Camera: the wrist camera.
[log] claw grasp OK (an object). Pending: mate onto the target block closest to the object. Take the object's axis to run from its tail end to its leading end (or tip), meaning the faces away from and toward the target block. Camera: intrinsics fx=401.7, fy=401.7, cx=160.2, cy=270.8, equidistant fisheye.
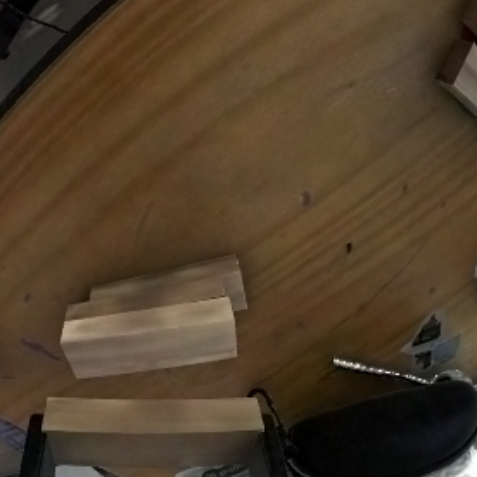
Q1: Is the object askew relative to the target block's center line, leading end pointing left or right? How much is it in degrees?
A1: 0 degrees
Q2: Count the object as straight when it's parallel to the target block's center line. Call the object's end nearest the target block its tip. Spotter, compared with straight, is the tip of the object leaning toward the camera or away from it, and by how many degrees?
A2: Away from the camera, 2°
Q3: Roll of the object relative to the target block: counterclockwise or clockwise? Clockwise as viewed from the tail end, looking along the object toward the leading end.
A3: clockwise
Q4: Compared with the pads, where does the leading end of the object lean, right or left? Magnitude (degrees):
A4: 0 degrees
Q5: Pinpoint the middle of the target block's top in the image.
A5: (150, 351)
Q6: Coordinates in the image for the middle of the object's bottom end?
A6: (152, 419)
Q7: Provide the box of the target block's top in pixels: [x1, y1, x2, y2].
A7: [58, 317, 237, 379]
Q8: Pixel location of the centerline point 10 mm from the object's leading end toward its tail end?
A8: (152, 441)
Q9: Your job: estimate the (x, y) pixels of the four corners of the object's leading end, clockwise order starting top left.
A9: (47, 396), (256, 396), (244, 433), (57, 433)
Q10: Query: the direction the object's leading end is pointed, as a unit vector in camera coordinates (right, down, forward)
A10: [-0.04, -0.55, 0.83]
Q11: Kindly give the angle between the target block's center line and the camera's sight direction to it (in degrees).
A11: 47
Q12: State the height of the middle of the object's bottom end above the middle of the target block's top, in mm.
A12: 35.4
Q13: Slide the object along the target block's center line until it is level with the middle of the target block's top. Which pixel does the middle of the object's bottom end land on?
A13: (150, 351)
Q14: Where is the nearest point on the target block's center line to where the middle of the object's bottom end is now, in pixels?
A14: (151, 419)
